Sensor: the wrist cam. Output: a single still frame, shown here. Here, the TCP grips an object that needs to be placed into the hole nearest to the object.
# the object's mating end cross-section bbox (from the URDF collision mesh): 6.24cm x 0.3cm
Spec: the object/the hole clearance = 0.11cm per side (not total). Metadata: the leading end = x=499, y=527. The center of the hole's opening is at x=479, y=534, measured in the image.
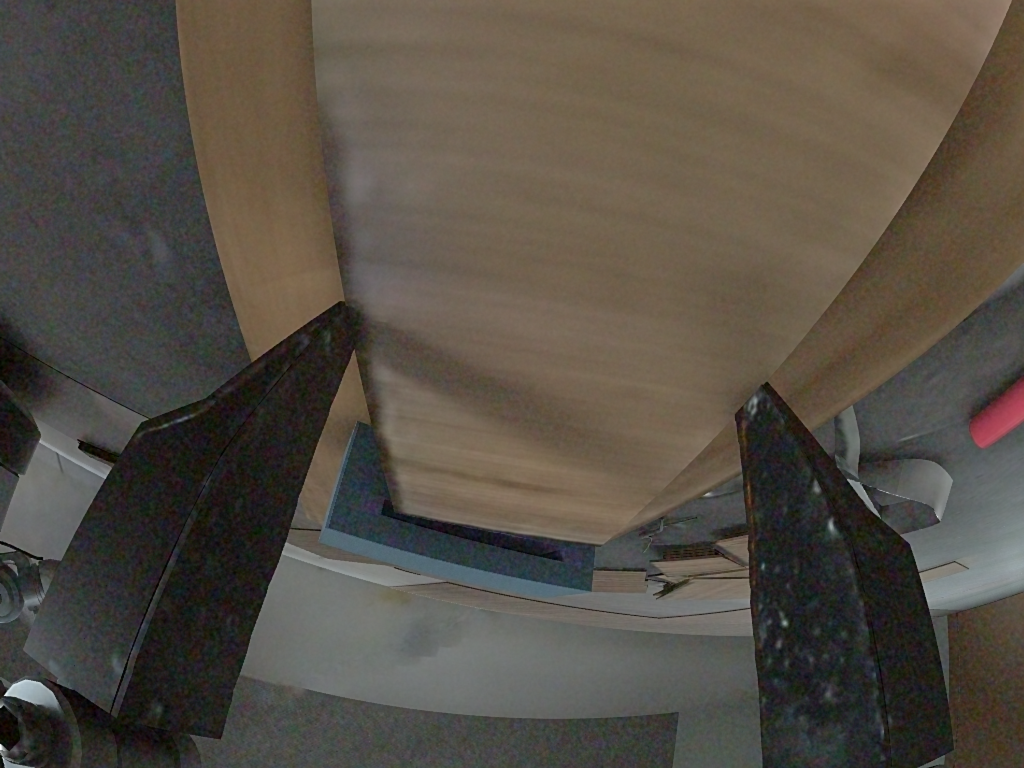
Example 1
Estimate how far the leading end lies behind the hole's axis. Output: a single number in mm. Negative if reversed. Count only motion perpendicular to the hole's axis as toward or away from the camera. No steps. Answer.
+0.5

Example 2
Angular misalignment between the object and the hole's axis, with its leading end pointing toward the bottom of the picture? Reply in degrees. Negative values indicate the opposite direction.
+13.5

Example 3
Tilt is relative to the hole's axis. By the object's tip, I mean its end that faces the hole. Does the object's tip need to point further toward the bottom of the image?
No

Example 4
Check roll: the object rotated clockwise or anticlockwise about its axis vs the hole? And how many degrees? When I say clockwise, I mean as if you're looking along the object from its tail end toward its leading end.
clockwise, 0.4°

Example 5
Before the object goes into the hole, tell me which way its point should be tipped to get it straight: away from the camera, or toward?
Toward

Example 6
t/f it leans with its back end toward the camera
true

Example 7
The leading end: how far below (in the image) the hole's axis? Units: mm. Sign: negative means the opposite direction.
+0.3

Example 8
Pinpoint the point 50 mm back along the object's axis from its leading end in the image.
x=528, y=452

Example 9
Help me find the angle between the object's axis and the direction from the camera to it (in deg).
18.8°

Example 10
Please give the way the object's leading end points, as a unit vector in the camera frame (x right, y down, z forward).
[-0.14, 0.57, 0.81]

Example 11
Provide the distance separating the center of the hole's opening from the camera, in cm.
15.2 cm

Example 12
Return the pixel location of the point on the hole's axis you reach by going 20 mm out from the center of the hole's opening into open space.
x=506, y=523

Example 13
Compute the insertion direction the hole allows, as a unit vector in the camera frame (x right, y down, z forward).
[-0.44, 0.43, 0.78]

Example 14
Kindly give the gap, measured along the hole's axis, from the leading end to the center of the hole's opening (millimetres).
13.7 mm

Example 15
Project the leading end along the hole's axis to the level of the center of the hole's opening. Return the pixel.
x=481, y=534
